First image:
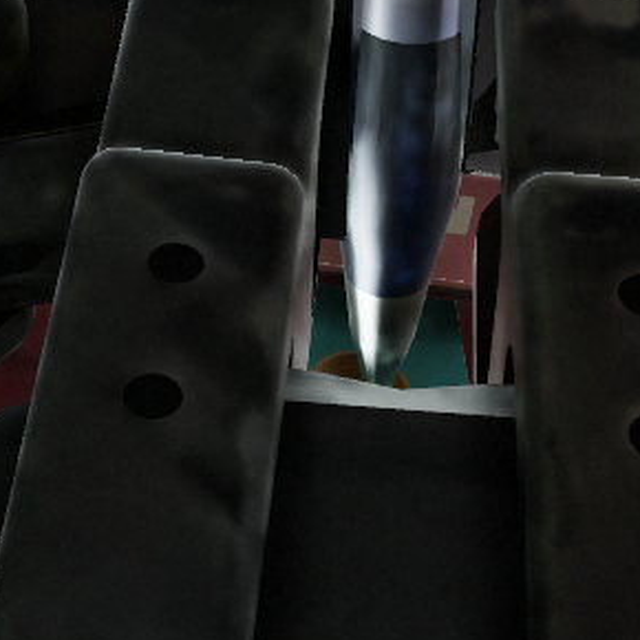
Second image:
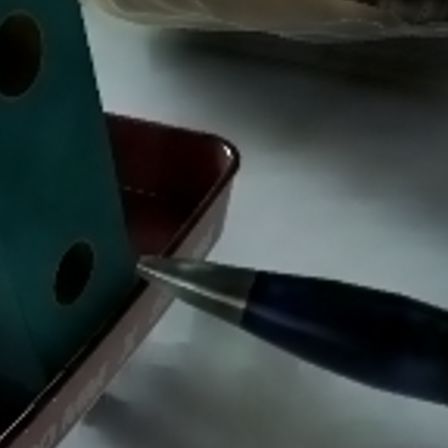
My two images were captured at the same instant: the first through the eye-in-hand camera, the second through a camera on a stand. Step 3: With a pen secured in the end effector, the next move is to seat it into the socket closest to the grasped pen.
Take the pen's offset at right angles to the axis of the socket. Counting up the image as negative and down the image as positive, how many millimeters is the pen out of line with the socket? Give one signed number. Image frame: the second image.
-3.9 mm
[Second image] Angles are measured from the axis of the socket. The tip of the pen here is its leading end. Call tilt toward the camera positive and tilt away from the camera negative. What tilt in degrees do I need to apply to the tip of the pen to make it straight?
-11°
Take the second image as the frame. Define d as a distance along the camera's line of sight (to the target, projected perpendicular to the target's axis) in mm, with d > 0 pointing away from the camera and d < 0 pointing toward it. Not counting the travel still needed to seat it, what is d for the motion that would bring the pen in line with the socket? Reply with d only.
3.7
